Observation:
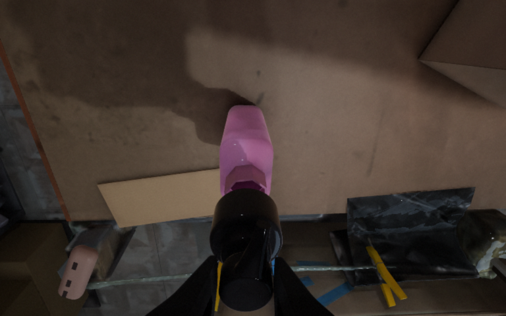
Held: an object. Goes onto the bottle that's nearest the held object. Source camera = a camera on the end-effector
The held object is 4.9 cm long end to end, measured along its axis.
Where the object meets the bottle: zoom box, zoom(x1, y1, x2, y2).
zoom(100, 76, 340, 316)
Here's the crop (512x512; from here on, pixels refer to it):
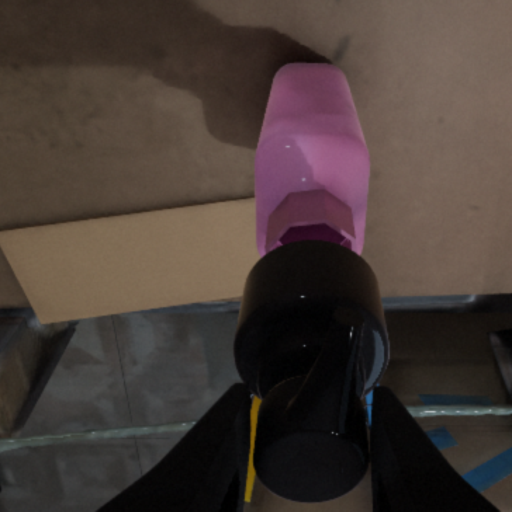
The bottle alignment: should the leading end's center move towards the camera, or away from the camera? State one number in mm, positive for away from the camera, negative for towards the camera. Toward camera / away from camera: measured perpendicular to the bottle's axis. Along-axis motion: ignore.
6
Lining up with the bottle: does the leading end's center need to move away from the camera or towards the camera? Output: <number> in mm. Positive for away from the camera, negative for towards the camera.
6
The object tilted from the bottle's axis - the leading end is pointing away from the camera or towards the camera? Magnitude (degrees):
away, 1.4 degrees
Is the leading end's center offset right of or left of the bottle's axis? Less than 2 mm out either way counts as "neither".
neither
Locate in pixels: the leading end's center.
(311, 298)
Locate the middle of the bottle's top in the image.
(312, 259)
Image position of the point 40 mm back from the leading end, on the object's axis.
(311, 426)
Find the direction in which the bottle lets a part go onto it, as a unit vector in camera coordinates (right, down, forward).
[-0.03, -0.44, 0.90]
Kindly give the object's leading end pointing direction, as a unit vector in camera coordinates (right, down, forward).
[-0.02, -0.42, 0.91]
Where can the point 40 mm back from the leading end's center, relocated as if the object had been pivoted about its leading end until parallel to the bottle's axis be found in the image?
(313, 429)
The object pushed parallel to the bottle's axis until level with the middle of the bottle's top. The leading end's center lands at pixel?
(311, 241)
